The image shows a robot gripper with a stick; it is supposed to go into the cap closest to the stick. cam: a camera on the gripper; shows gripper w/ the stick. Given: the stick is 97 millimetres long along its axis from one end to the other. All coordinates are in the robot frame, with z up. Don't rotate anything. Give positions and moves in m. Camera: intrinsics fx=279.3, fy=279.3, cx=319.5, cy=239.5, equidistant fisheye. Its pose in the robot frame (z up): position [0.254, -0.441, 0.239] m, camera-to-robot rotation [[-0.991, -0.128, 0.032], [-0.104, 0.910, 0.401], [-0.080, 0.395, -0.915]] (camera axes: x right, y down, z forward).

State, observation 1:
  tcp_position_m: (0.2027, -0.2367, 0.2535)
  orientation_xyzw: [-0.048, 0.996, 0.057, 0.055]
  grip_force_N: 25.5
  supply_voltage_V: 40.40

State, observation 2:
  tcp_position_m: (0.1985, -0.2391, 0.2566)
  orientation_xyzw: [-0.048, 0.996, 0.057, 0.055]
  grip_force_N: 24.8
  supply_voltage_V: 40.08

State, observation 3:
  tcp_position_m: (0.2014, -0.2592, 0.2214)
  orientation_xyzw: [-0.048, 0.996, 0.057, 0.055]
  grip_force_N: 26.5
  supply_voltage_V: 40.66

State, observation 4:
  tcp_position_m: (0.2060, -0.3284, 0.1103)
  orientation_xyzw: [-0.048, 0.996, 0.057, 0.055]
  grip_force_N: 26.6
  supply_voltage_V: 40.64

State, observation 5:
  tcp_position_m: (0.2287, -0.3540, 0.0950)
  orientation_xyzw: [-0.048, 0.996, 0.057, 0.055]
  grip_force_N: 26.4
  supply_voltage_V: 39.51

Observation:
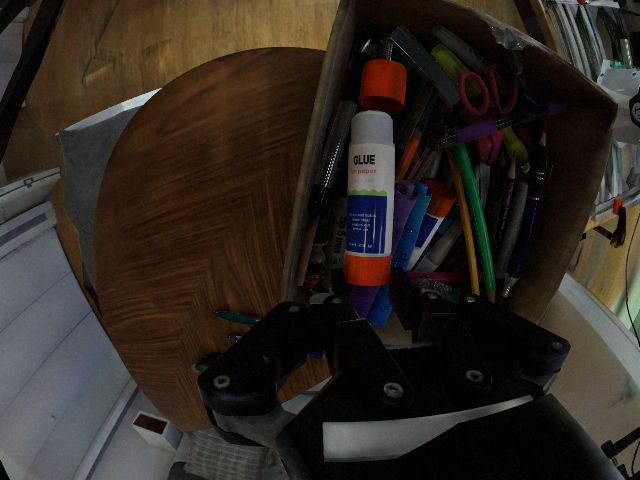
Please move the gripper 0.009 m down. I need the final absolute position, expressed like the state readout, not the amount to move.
(0.2287, -0.3540, 0.0860)
